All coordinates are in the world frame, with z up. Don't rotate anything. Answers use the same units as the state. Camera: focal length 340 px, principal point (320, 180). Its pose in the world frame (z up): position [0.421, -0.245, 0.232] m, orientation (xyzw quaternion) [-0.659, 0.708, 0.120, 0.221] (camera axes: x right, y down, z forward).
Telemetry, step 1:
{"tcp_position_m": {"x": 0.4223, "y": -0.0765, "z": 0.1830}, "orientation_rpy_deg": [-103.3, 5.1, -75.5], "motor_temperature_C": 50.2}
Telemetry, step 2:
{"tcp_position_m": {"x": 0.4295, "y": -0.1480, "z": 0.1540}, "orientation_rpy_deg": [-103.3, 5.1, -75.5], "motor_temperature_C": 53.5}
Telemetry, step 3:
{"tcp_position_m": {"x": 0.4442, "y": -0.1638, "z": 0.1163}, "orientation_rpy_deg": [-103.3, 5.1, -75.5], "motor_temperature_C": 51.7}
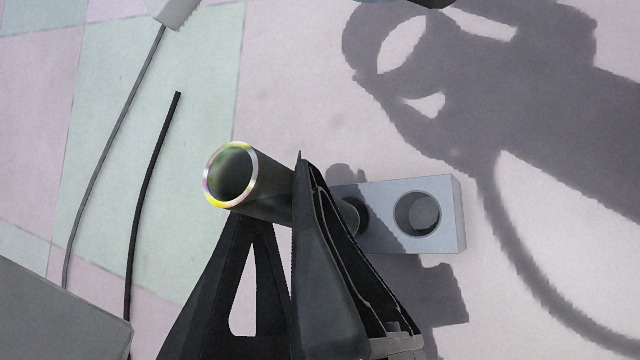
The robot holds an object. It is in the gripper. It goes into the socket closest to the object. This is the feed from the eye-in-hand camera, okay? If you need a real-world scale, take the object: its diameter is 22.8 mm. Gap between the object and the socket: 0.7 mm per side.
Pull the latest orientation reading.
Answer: [-103.3, 5.1, -75.5]
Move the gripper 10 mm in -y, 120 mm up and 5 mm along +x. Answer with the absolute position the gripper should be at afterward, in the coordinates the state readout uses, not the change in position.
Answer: {"x": 0.4492, "y": -0.1738, "z": 0.2363}
